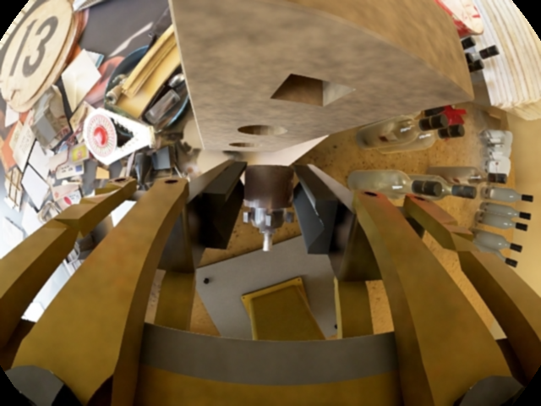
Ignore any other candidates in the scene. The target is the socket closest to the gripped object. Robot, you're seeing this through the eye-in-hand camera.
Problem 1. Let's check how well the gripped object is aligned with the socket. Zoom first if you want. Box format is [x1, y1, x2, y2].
[140, 80, 360, 300]
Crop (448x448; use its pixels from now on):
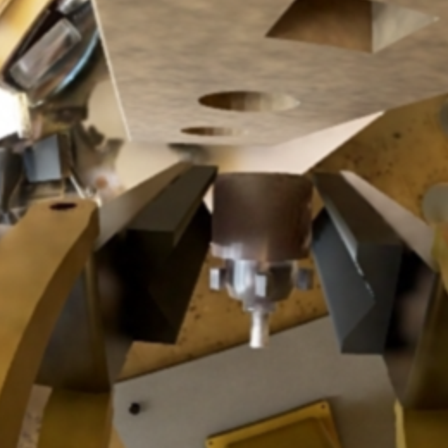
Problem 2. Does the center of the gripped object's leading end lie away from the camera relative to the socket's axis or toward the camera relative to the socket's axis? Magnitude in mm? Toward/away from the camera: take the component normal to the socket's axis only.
Can't tell exactly from this view: somewhere between 3 mm toward and 8 mm away. I'd look again from closer, or from another side.
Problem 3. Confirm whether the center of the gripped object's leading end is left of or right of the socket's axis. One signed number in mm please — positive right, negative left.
5
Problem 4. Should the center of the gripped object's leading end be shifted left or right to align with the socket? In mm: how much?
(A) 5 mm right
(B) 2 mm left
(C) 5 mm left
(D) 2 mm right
C
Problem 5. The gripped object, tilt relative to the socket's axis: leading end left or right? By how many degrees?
0°
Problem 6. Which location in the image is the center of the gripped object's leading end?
(263, 175)
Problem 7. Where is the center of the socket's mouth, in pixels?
(248, 102)
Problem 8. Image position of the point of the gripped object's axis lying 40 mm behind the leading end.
(260, 311)
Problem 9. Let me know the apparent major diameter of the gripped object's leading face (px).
96 px
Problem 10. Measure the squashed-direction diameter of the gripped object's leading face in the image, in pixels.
6 px
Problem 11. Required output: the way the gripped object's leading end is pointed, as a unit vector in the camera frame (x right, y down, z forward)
[0.02, -0.99, -0.10]
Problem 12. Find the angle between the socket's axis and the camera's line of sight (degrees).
78°
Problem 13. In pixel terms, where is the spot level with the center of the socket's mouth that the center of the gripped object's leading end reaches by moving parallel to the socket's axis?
(265, 102)
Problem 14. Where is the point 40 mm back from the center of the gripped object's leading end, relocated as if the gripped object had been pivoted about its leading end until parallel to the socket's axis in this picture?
(259, 310)
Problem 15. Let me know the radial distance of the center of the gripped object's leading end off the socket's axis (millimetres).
5 mm
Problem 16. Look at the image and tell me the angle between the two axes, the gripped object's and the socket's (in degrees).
1°
